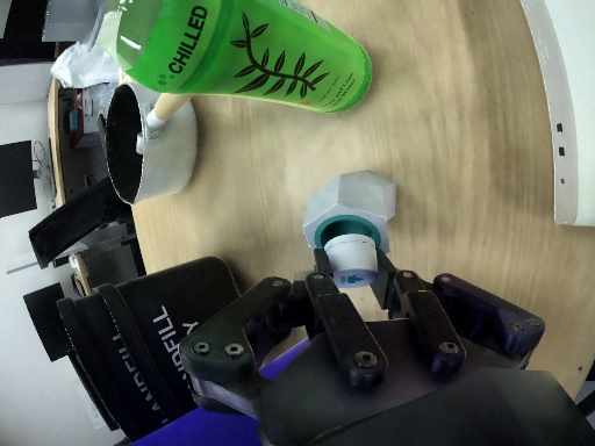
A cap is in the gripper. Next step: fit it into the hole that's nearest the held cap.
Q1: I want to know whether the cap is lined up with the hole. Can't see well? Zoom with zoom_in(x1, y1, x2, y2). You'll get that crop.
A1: zoom_in(290, 180, 420, 310)
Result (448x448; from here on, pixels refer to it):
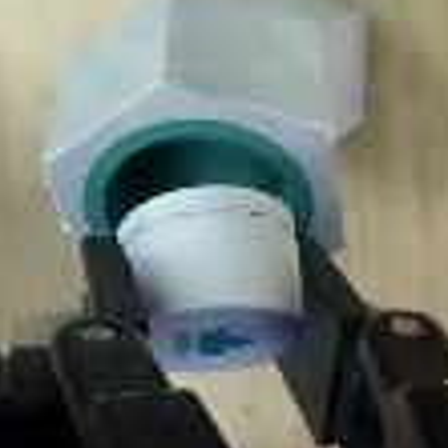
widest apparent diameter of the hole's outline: 188 px
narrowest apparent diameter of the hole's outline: 135 px
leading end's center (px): [205, 230]
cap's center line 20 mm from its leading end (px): [214, 339]
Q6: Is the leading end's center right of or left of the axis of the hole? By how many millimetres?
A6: right, 1.6 mm
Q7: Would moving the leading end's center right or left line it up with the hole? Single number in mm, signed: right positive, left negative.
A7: -1.6
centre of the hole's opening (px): [197, 209]
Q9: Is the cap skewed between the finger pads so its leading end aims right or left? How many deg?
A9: right, 1 deg
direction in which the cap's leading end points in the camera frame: [0.02, -0.83, 0.55]
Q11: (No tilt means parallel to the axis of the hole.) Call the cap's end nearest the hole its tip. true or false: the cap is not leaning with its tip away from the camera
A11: true
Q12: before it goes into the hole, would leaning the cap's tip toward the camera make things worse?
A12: yes
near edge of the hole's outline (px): [201, 136]
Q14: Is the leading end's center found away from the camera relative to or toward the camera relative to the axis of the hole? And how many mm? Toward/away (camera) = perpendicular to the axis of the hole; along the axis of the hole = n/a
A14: toward, 3.0 mm
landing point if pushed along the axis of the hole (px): [207, 198]
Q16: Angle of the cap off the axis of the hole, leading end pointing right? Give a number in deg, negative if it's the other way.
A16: -7
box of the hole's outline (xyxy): [103, 137, 291, 272]
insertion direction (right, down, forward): [0.17, -0.65, 0.74]
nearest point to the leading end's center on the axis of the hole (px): [195, 241]
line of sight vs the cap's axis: 62 deg
